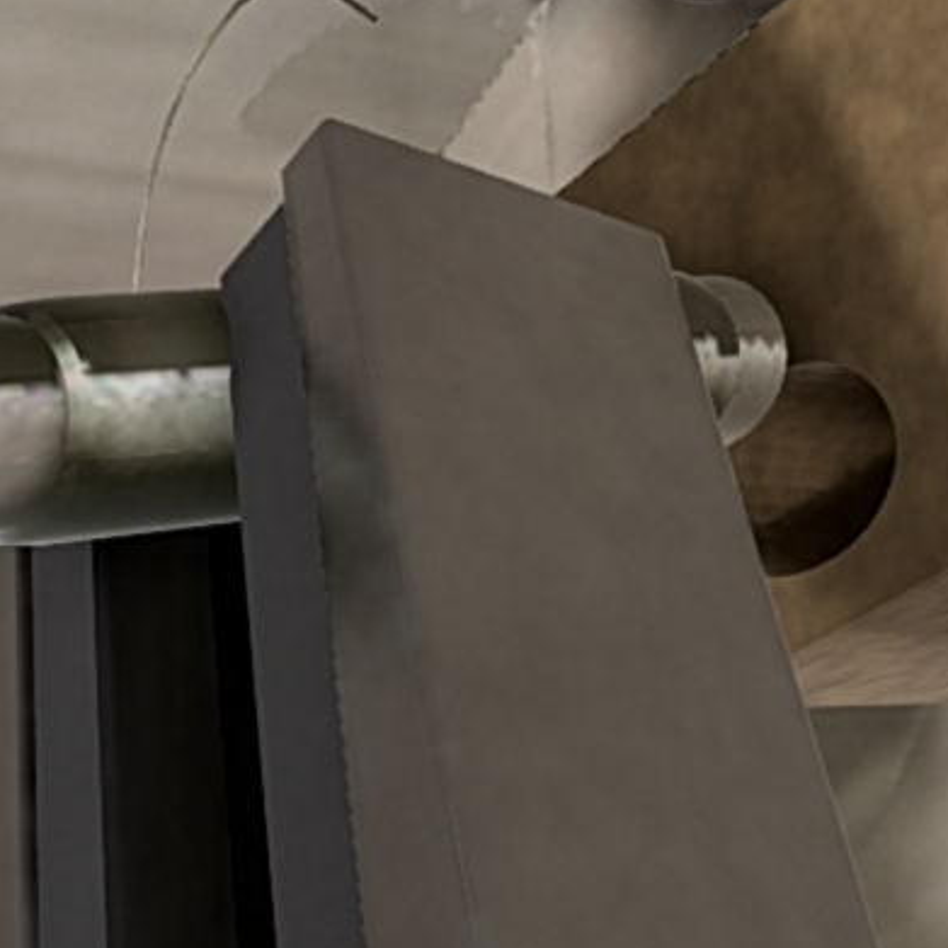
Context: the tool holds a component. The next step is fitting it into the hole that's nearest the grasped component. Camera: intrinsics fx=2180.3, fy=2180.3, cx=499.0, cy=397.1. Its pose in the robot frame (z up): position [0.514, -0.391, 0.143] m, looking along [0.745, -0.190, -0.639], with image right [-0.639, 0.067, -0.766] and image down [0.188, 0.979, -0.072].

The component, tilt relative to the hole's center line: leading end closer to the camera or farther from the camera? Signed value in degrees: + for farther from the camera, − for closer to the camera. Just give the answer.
4
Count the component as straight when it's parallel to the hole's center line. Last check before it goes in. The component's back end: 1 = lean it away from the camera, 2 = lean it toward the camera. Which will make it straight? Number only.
1
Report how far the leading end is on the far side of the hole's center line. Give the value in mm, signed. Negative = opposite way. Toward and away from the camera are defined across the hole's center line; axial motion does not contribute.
6.0
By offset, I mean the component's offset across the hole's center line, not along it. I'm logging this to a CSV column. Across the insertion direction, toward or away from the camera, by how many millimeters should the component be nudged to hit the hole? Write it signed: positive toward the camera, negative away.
6.0
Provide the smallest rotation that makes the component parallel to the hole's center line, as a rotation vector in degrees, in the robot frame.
[9, 2, 0]
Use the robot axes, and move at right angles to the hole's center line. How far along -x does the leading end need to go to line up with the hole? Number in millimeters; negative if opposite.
4.2
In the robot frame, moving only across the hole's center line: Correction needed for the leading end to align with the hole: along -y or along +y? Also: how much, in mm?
7.8 mm +y
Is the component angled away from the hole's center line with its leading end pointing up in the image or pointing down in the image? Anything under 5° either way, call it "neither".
up
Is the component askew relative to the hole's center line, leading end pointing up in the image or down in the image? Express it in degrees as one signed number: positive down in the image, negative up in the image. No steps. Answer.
-8
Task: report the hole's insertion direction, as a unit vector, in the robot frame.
[0.00, 0.00, -1.00]
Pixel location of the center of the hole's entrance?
(791, 471)
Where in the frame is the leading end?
(702, 365)
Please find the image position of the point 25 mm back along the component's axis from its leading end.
(427, 391)
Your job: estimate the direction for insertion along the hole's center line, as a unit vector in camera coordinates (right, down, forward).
[0.77, 0.07, 0.64]
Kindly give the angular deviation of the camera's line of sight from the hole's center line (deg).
43
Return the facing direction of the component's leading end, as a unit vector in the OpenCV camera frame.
[0.72, -0.07, 0.69]
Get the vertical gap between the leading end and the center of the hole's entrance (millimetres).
3.2
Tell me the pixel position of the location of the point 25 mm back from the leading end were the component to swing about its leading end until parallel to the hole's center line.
(410, 332)
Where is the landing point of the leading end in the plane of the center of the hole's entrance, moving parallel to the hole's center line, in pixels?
(735, 369)
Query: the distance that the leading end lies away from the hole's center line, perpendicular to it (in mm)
8.8
